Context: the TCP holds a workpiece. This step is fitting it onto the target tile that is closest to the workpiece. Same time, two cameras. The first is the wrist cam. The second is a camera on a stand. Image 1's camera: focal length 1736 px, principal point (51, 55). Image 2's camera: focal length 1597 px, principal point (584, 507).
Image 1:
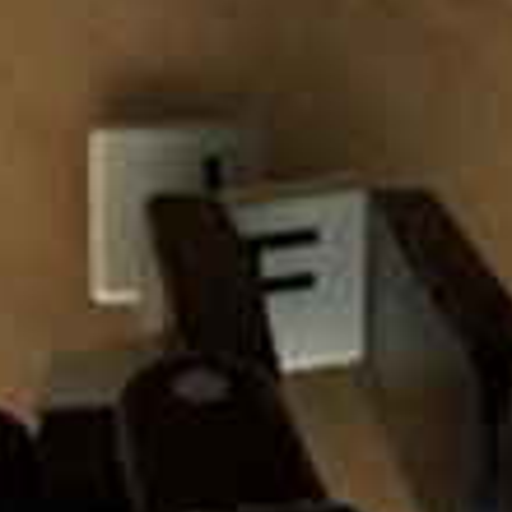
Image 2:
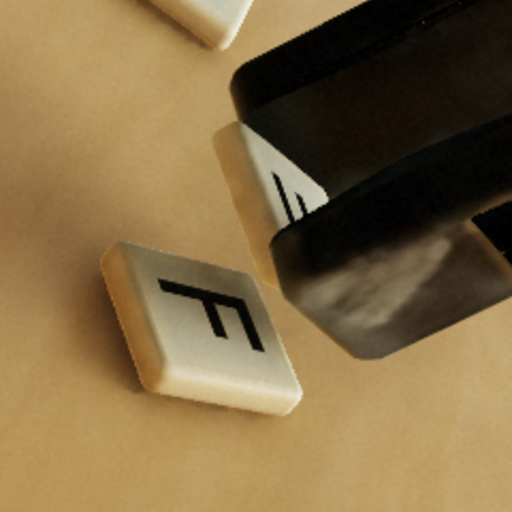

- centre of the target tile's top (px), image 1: (184, 209)
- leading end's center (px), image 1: (278, 270)
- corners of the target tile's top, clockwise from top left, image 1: (93, 119), (268, 120), (274, 299), (96, 302)
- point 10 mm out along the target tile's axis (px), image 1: (211, 205)
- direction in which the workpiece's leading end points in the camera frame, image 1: [-0.06, -0.23, 0.97]
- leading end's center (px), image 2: (275, 234)
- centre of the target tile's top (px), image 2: (212, 316)
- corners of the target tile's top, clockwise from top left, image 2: (111, 232), (257, 271), (310, 398), (161, 369)
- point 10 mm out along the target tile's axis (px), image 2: (264, 253)
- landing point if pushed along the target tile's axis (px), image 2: (240, 277)
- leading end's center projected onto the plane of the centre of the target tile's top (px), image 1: (256, 271)
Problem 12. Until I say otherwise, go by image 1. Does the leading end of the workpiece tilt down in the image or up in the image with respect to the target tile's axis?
up
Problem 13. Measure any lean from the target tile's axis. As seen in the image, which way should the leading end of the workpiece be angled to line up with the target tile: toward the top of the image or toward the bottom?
bottom
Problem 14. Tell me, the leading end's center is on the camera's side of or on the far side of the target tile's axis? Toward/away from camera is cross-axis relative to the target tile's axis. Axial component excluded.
far side
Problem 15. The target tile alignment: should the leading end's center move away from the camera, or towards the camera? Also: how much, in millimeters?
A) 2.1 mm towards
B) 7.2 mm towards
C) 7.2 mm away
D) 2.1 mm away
B
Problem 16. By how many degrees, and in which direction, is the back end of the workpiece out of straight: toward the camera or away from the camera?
8.9°, toward the camera
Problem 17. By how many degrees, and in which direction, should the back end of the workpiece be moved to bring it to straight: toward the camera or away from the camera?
8.9°, away from the camera
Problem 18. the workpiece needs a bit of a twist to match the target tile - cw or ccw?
cw
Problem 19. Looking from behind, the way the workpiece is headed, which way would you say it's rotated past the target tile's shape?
Counterclockwise.
